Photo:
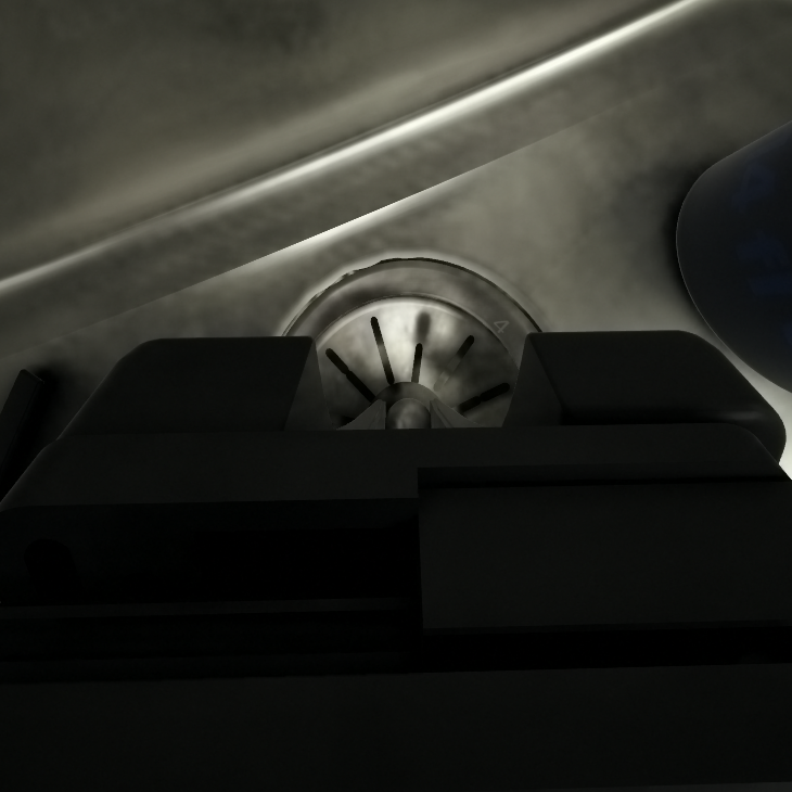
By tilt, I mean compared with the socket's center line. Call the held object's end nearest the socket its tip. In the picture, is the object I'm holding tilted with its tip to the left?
Yes
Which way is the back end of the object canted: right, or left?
It's canted right.
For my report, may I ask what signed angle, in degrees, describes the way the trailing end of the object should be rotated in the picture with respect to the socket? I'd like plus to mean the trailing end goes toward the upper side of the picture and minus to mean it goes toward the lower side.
-13°
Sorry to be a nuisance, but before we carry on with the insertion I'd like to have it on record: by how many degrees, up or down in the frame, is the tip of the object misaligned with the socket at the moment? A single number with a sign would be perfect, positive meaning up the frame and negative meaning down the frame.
-13°
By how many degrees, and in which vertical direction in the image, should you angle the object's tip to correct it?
13° up
